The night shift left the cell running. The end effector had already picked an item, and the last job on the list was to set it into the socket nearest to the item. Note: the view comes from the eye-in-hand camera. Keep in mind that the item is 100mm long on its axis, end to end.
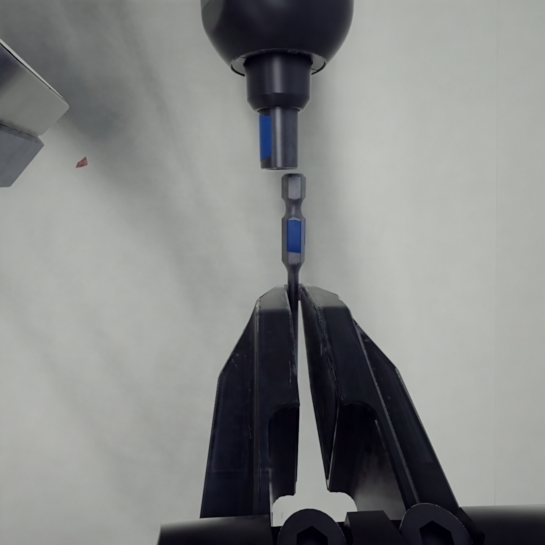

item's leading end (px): (293, 173)
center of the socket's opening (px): (279, 169)
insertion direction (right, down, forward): [-0.02, -0.97, -0.26]
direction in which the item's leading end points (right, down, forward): [-0.01, -0.97, -0.24]
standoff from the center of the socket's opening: 1 mm
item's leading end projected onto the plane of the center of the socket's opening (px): (293, 169)
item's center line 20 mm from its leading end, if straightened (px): (293, 242)
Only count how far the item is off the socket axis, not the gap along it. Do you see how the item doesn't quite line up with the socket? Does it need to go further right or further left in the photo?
It needs to go further left.
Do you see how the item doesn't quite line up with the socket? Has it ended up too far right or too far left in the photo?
It's ended up too far right.
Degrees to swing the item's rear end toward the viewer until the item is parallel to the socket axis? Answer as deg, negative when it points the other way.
-1
